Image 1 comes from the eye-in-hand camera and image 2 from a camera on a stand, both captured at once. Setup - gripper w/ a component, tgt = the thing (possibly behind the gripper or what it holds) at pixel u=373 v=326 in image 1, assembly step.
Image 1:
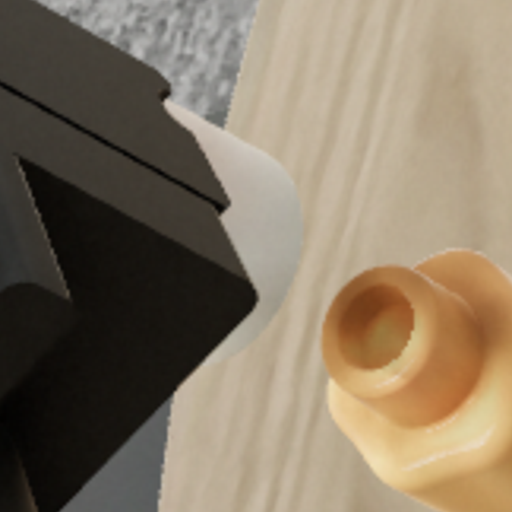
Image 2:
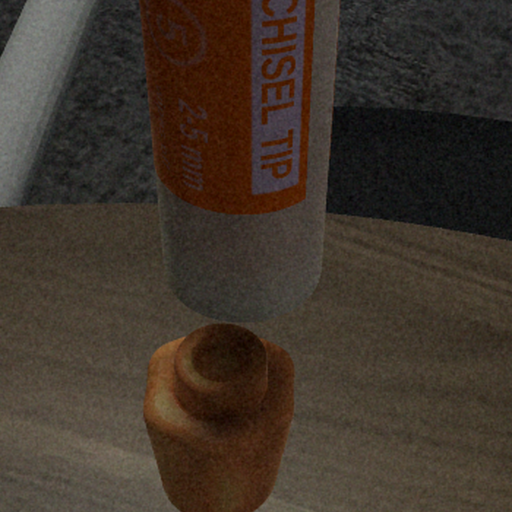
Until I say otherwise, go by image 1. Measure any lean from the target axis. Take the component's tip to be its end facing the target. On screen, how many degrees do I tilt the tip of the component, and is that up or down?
5°, down

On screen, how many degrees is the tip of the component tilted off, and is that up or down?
5°, up

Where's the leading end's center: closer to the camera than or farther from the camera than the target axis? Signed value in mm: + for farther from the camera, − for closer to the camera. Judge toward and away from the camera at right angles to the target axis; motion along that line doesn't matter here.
5.0

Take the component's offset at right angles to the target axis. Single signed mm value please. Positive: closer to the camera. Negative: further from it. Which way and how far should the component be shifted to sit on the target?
5.0

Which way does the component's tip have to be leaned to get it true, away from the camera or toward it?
Away

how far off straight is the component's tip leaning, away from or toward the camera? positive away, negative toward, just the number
-2°
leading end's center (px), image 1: (219, 256)
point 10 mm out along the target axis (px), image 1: (284, 266)
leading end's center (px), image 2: (244, 266)
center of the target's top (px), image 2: (221, 356)
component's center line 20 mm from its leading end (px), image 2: (242, 129)
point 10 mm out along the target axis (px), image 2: (222, 306)
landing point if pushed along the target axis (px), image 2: (242, 324)
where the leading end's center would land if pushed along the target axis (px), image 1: (318, 322)
